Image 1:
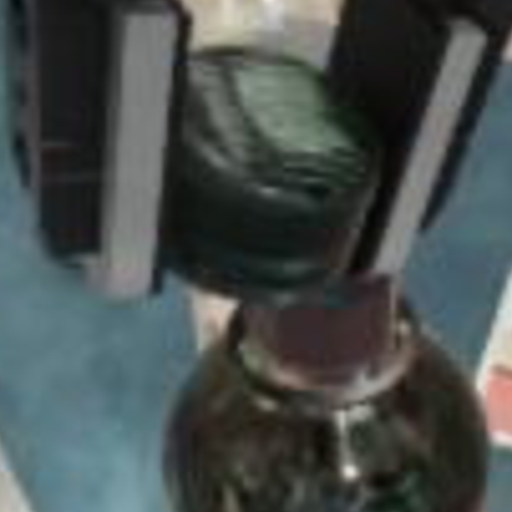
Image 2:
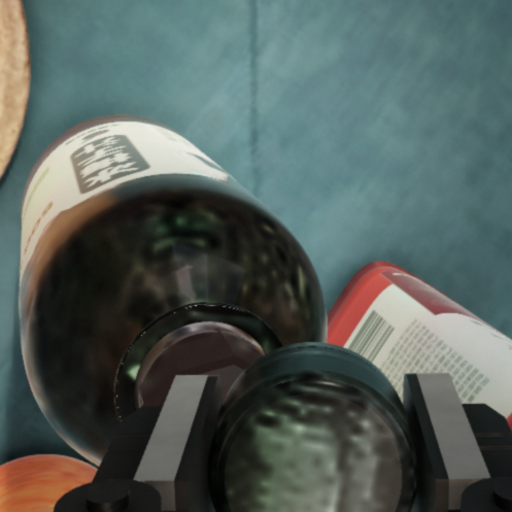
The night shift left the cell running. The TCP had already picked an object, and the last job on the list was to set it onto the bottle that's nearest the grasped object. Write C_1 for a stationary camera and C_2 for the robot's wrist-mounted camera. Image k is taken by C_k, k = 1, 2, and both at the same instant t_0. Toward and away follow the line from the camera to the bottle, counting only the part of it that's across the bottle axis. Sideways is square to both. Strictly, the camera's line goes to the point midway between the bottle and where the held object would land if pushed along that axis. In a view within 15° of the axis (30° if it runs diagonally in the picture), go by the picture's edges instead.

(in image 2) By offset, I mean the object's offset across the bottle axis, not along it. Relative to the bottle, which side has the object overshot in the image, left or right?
Right
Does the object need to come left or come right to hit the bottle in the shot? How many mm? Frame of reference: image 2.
Left, 11.7 mm
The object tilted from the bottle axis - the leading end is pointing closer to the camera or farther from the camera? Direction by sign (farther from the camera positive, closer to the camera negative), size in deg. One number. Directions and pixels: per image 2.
12
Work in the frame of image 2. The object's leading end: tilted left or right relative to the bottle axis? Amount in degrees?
Right, 11°
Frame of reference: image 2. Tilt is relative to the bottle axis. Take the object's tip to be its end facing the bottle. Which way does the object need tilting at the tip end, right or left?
Left
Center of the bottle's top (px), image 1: [321, 255]
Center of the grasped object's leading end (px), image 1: [244, 227]
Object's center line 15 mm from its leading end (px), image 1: [267, 135]
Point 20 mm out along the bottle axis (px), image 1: [317, 141]
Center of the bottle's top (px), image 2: [222, 426]
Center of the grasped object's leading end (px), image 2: [312, 434]
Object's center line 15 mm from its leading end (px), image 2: [312, 469]
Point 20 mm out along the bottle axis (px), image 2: [248, 481]
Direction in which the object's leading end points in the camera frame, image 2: [0.02, -0.11, 0.99]
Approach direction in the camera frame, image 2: [-0.25, -0.19, 0.95]
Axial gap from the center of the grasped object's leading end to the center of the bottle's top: 11.2 mm
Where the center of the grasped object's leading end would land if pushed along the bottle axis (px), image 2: [293, 406]
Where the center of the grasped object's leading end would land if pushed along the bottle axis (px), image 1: [251, 287]
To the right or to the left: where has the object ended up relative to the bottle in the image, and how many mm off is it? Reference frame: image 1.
To the left, 10.6 mm
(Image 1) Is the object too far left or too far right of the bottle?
left
